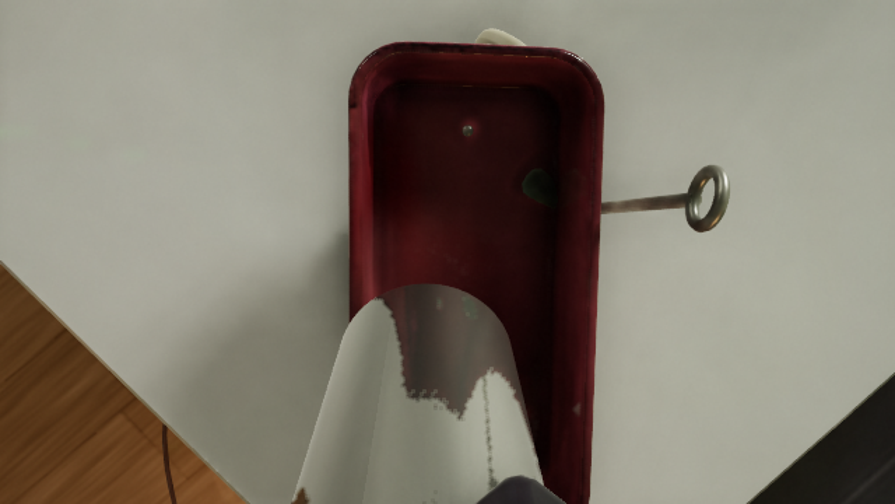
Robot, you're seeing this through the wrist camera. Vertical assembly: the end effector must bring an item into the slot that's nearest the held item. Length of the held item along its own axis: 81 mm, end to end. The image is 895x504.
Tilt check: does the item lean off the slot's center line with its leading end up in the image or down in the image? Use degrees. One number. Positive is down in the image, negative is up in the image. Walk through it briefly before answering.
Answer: Leading end at (426, 361)
30 mm back along its center line: (422, 475)
If it were straight, that would be at (436, 424)
The difference has a component of 53.5 px down in the image
At about 7.24 px/mm, that's 53.5 / 7.24 = 7.4 mm
Its tail end leans asin(7.4 / 30) = 14° that way, so its leading end points up in the image
Final answer: -14
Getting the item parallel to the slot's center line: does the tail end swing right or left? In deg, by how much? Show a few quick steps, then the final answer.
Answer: Leading end at (426, 361)
30 mm back along its center line: (422, 475)
If it were straight, that would be at (436, 424)
The difference has a component of 14.3 px left
At about 7.5 px/mm, that's 14.3 / 7.5 = 1.9 mm
Its tail end leans asin(1.9 / 30) = 4° that way, so its leading end points right
Final answer: 4° right
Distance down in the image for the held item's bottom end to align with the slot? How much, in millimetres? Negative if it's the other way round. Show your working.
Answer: Leading end at (426, 361), slot at (475, 308)
Gap along the axis ≈ 9.3 mm
Pushed straight in, it lands at (424, 348)
Its miss has a component of 39.5 px down in the image
Scale that way ≈ 5.02 px/mm
Offset = 39.5 / 5.02 = 7.9 mm
Final answer: -7.9
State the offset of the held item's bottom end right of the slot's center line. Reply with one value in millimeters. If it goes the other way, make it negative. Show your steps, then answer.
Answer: Leading end at (426, 361), slot at (475, 308)
Gap along the axis ≈ 9.3 mm
Pushed straight in, it lands at (424, 348)
Its miss has a component of 51.7 px left
Scale that way ≈ 5.09 px/mm
Offset = 51.7 / 5.09 = 10.2 mm
Final answer: -10.2
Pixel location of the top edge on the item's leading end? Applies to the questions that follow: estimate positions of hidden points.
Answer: (425, 281)
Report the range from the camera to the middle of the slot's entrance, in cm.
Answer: 12.0 cm
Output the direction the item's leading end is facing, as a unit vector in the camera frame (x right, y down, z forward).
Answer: [-0.02, -0.34, 0.94]
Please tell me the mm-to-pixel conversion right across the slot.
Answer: 5.1
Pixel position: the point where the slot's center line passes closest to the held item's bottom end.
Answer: (482, 317)
